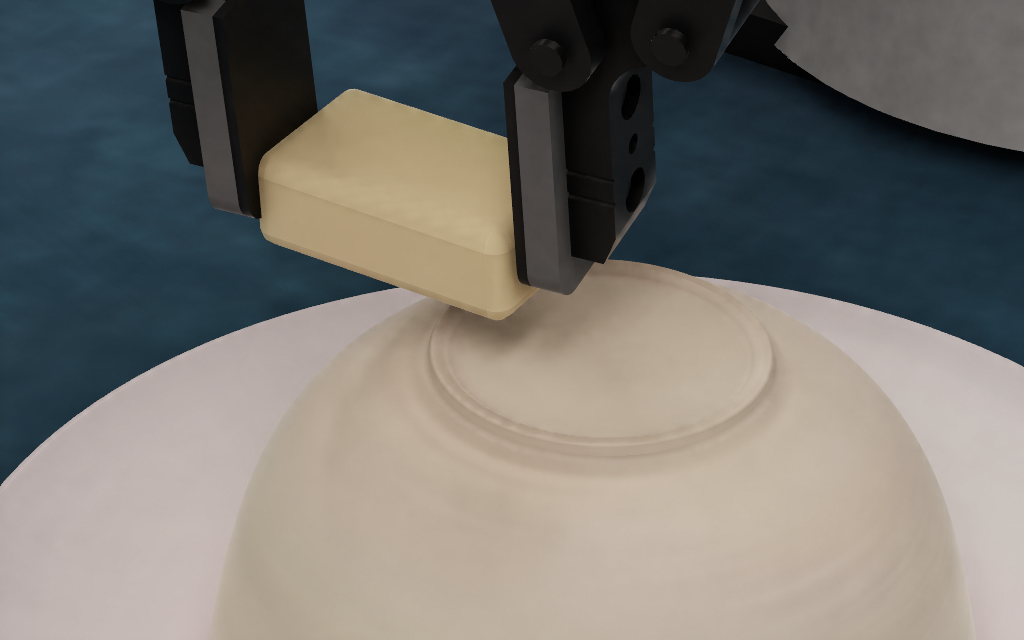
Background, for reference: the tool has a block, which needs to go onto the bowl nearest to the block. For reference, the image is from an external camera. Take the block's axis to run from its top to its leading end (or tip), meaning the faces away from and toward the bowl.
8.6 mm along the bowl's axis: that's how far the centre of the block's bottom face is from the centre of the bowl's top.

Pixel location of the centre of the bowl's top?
(599, 353)
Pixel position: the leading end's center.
(425, 245)
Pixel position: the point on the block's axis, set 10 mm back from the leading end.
(422, 188)
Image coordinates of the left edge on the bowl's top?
(424, 350)
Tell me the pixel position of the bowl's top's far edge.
(597, 260)
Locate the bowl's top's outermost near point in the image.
(601, 452)
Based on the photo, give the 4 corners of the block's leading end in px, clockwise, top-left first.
(257, 244), (349, 164), (594, 246), (506, 332)
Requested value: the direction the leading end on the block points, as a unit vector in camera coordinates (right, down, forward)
[0.03, 0.81, 0.59]
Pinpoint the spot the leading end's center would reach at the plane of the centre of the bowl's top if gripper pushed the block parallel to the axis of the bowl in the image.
(425, 296)
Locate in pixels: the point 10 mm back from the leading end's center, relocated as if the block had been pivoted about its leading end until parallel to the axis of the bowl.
(425, 186)
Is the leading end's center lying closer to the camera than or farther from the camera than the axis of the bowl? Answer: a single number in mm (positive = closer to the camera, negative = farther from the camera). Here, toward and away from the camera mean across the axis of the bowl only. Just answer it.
-14.6
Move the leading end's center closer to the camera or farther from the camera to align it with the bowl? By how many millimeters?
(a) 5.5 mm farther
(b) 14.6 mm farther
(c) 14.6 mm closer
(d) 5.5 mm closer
c
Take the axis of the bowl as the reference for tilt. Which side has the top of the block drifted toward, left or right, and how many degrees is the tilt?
Left, 2.3°
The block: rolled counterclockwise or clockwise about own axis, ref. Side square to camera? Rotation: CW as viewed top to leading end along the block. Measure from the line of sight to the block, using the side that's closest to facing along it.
clockwise
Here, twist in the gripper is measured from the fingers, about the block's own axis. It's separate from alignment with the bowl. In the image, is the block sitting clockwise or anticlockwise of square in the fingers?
clockwise
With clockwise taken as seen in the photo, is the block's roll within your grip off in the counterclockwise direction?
No
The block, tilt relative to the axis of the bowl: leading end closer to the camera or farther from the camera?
farther
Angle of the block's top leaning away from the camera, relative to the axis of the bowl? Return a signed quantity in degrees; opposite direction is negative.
-3.7
